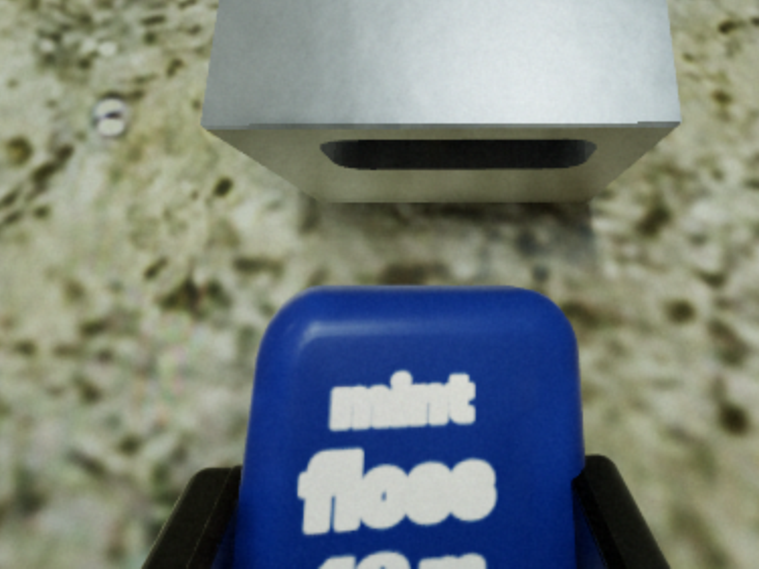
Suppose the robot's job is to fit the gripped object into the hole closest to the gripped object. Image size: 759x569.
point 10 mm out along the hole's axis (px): x=458, y=219
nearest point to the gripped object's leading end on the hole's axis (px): x=458, y=288

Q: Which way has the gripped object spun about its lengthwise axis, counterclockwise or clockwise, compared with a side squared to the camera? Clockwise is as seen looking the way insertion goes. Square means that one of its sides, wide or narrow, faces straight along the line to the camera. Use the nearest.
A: clockwise

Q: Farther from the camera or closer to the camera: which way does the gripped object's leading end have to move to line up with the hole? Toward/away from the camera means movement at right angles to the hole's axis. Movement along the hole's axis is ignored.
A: farther

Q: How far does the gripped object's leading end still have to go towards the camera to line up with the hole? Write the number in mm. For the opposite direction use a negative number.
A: -18
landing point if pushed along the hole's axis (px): x=425, y=125
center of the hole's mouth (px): x=459, y=156
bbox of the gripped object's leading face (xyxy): [289, 283, 553, 291]

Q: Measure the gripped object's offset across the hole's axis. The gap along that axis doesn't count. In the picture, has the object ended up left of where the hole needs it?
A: Yes

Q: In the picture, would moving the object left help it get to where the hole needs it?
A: No
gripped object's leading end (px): x=422, y=286

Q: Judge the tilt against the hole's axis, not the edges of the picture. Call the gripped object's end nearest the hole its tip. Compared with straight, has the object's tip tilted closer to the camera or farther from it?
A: Closer to the camera.

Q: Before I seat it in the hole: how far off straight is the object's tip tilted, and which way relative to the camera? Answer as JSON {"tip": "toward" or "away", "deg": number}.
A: {"tip": "toward", "deg": 4}
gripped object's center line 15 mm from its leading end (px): x=417, y=424

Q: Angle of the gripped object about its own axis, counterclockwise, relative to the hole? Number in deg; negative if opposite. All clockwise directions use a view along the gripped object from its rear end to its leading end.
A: -14
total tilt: 5°
